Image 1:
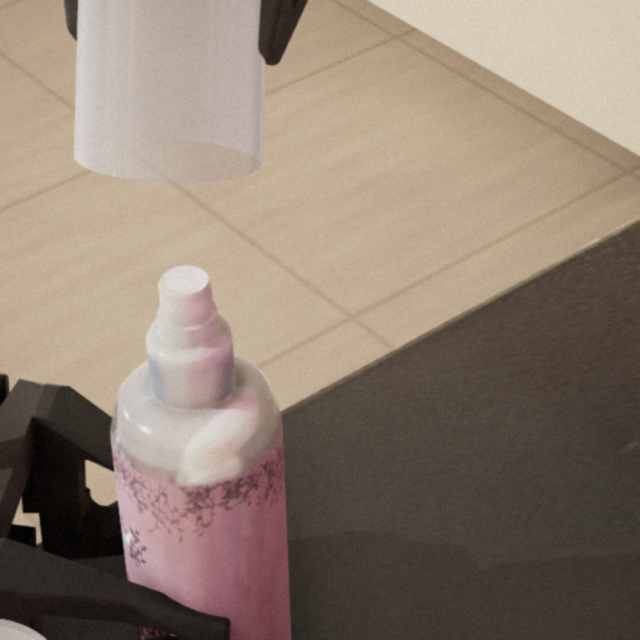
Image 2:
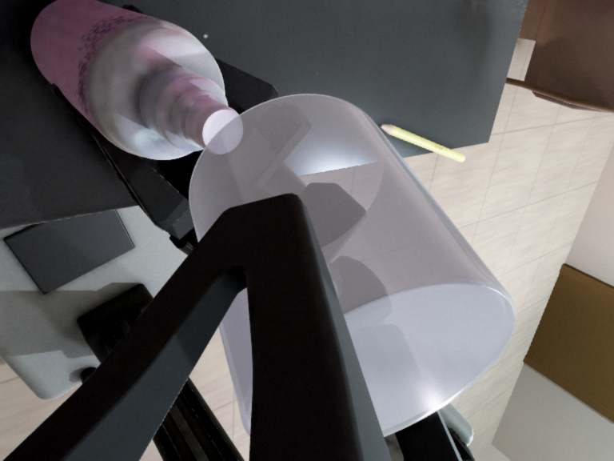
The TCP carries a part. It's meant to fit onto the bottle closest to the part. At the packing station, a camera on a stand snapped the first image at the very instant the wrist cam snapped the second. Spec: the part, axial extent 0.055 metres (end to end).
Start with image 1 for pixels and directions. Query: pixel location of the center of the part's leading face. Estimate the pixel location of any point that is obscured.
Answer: (168, 160)
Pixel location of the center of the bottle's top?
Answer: (184, 280)
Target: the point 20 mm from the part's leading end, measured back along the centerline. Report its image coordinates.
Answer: (170, 87)
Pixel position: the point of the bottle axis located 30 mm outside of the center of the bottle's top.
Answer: (176, 192)
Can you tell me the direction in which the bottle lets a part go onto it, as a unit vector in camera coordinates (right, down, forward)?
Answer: [0.03, 0.78, 0.63]
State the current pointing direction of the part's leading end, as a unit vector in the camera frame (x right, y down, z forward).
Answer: [-0.05, 0.95, 0.31]
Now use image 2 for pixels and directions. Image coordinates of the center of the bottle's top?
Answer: (223, 132)
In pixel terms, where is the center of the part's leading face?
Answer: (292, 188)
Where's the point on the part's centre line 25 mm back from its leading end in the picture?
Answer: (326, 258)
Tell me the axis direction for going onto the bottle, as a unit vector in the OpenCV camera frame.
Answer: [-0.60, -0.42, 0.69]
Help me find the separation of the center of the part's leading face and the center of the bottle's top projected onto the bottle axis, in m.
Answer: 0.0383
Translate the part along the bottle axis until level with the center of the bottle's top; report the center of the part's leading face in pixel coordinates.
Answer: (220, 143)
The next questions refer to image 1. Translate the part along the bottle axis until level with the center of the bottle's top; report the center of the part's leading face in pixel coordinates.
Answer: (179, 273)
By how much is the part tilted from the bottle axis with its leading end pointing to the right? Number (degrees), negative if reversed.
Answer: -6.9
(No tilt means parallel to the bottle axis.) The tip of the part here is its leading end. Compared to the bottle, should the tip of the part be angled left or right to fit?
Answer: Right.
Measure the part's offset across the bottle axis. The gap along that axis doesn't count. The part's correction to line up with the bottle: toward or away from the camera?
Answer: Toward
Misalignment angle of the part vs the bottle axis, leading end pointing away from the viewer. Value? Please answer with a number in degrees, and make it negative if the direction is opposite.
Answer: -20.2
